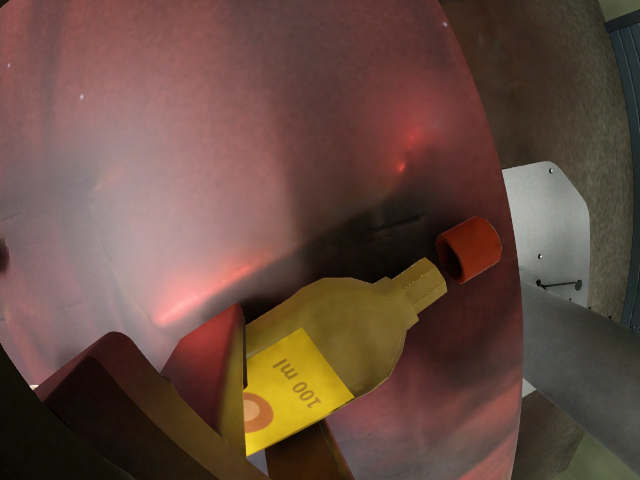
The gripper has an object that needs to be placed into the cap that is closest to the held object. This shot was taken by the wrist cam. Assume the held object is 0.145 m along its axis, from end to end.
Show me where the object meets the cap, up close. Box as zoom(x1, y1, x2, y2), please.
zoom(310, 180, 520, 390)
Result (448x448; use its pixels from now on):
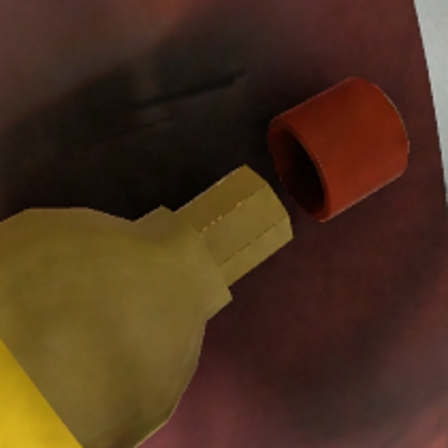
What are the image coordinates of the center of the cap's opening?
(296,171)
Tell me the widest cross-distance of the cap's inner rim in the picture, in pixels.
97 px
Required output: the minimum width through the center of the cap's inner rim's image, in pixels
36 px
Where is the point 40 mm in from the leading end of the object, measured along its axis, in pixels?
(66,339)
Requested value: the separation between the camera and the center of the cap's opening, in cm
12.0 cm
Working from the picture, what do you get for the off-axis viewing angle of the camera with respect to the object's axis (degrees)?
71.6°
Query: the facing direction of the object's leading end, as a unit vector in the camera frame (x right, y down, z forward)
[0.84, -0.54, 0.08]
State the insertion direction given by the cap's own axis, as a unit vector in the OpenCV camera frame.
[0.90, -0.43, 0.03]
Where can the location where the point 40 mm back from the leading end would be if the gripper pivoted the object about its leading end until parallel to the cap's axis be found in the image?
(50,310)
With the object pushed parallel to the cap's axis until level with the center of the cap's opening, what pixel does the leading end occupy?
(305,179)
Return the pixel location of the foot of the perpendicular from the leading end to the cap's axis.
(255,194)
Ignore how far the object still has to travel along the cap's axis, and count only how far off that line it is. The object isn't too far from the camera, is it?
No, it isn't.
